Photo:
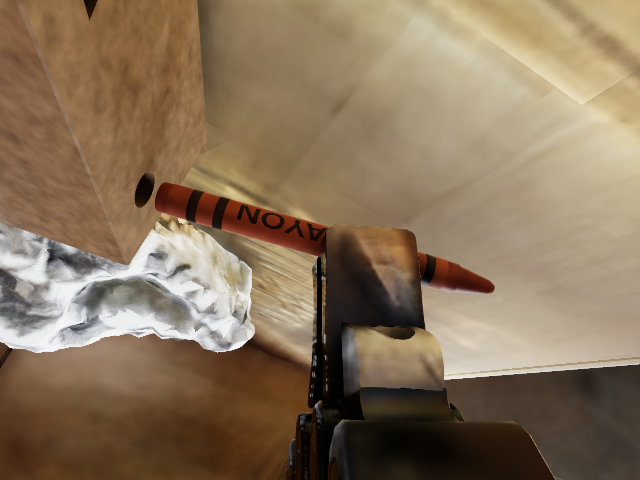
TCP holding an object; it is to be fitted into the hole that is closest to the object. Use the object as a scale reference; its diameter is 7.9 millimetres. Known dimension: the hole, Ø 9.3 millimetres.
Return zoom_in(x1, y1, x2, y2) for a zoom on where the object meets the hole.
zoom_in(90, 120, 260, 290)
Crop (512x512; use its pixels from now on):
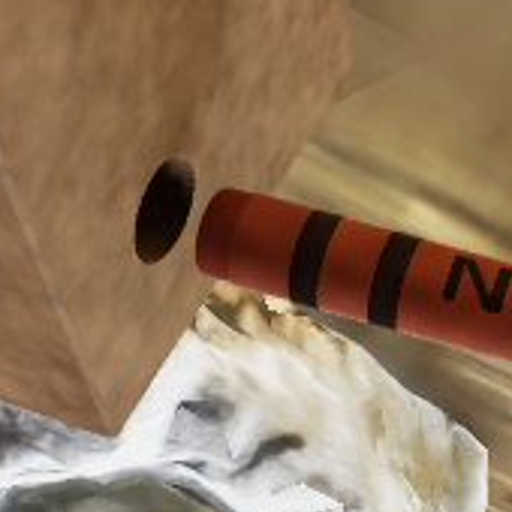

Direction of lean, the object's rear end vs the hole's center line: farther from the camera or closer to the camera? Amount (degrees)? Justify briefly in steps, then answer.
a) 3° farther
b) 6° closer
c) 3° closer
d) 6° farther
Leading end at (212, 229)
20 mm back along its center line: (450, 295)
If it were straight, that would be at (443, 308)
The difference has a component of 3.0 px farther from the camera
At about 2.61 px/mm, that's 3.0 / 2.61 = 1.1 mm
Its rear end leans asin(1.1 / 20) = 3° that way, so its leading end points closer to the camera
So: a

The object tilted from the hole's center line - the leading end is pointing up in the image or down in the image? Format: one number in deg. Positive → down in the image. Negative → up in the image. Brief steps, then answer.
Leading end at (212, 229)
20 mm back along its center line: (450, 295)
If it were straight, that would be at (443, 308)
The difference has a component of 14.2 px up in the image
At about 12.27 px/mm, that's 14.2 / 12.27 = 1.2 mm
Its rear end leans asin(1.2 / 20) = 3° that way, so its leading end points down in the image
So: 3

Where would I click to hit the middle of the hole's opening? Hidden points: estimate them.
(165, 209)

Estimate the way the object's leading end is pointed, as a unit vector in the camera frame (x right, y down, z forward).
[-0.96, -0.27, -0.04]

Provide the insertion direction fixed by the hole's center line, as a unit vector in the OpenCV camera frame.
[-0.95, -0.32, 0.02]

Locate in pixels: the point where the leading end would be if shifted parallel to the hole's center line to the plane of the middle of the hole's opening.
(164, 213)

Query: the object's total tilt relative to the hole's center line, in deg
5°
